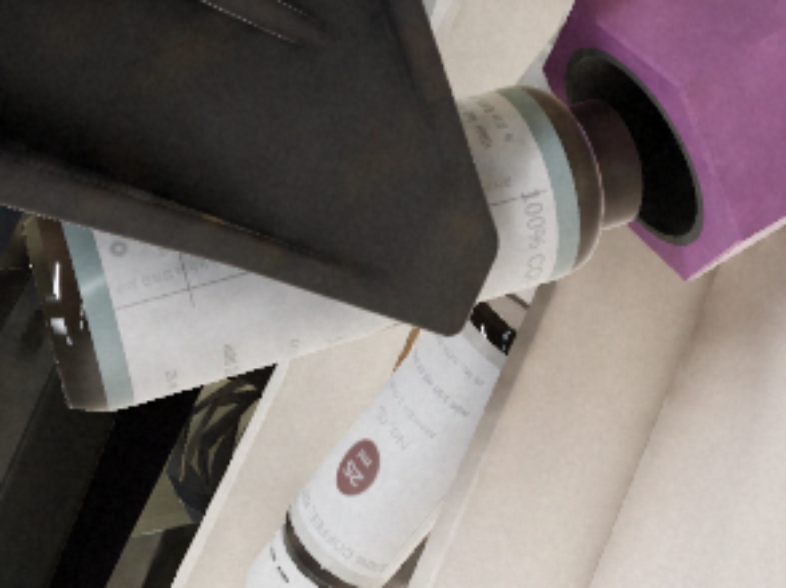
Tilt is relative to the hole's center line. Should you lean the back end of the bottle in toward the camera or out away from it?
away
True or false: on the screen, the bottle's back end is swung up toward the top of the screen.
True
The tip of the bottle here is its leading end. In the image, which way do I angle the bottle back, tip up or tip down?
Tip up
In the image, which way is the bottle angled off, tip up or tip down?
Tip down
